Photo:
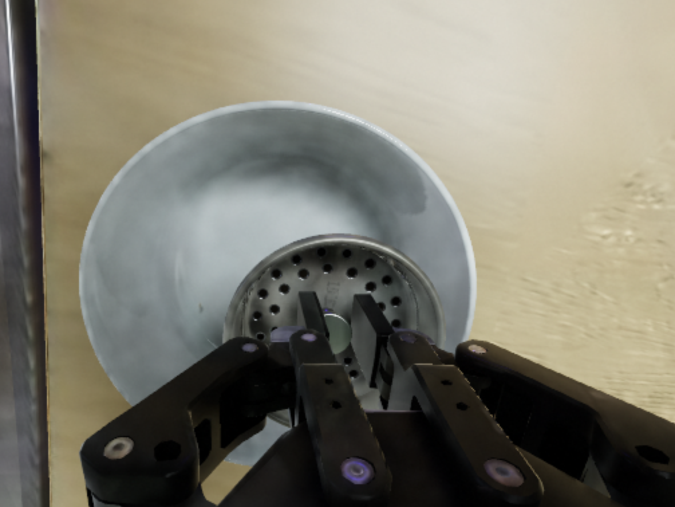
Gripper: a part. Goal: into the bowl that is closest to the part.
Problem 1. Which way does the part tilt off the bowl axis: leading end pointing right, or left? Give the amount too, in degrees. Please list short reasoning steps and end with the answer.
Leading end at (326, 318)
20 mm back along its center line: (331, 340)
If it were straight, that would be at (329, 340)
The difference has a component of 1.7 px right
At about 2.71 px/mm, that's 1.7 / 2.71 = 0.6 mm
Its rear end leans asin(0.6 / 20) = 2° that way, so its leading end points left
Answer: left, 2°
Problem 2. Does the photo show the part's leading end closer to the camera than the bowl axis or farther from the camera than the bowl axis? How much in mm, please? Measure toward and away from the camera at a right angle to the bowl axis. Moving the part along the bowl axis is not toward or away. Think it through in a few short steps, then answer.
Leading end at (326, 318), bowl at (271, 315)
Gap along the axis ≈ 13.3 mm
Pushed straight in, it lands at (324, 306)
Its miss has a component of 9.1 px closer to the camera
Scale that way ≈ 2.05 px/mm
Offset = 9.1 / 2.05 = 4.4 mm
Answer: closer, 4.4 mm
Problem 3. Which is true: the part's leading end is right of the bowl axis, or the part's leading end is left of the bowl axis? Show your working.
Leading end at (326, 318), bowl at (271, 315)
Gap along the axis ≈ 13.3 mm
Pushed straight in, it lands at (324, 306)
Its miss has a component of 53.2 px right
Scale that way ≈ 2.23 px/mm
Offset = 53.2 / 2.23 = 23.9 mm
Answer: right
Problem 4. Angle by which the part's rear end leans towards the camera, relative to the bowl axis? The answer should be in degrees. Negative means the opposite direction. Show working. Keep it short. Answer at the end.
If it were straight, the part would be seen about 24° from end-on
It's seen about 25° from end-on
Its rear end leans 25 - 24 = 1° farther from the camera, so its leading end points closer to the camera
Answer: -1
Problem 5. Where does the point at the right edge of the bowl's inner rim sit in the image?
(469, 316)
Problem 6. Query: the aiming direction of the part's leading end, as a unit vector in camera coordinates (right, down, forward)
[0.04, -0.37, 0.93]
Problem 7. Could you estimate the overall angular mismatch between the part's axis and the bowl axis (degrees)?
2°
